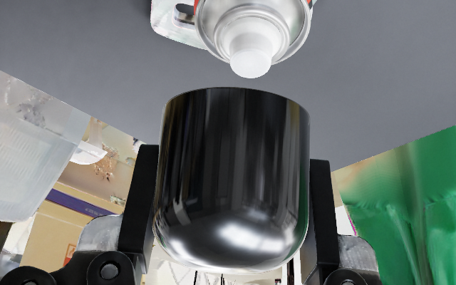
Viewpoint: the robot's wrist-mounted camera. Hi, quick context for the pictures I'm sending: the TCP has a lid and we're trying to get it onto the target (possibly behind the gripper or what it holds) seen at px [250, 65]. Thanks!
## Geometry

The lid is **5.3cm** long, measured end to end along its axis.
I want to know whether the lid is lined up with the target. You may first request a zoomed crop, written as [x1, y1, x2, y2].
[110, 0, 380, 270]
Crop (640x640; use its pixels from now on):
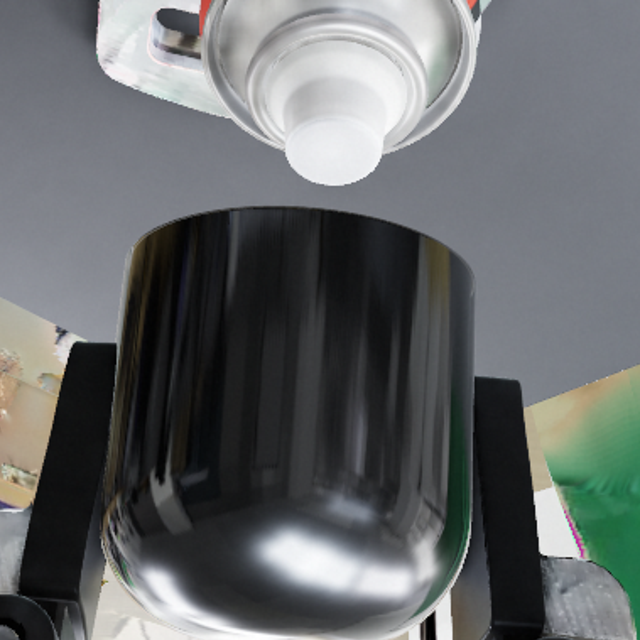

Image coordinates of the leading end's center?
[299, 284]

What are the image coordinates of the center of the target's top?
[333, 154]

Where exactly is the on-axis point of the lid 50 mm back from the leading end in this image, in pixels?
[274, 626]

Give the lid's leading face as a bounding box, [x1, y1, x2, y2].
[125, 204, 476, 340]

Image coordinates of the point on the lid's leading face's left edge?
[127, 273]

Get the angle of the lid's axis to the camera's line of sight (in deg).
67.9°

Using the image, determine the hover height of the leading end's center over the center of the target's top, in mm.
28.4 mm

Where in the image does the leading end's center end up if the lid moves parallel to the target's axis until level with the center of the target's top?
[308, 150]

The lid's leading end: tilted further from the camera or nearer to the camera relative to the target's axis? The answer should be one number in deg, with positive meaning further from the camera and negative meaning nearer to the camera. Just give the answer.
-15.0

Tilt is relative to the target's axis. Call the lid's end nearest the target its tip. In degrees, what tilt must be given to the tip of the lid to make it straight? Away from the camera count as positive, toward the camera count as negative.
+15.0°

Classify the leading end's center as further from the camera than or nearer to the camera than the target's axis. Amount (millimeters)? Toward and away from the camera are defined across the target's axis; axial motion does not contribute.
nearer, 0.8 mm

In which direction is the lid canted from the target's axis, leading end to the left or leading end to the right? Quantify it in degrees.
right, 0.7°

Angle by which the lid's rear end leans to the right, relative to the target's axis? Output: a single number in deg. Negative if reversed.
-0.7

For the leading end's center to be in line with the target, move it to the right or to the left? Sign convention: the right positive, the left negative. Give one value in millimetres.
4.2
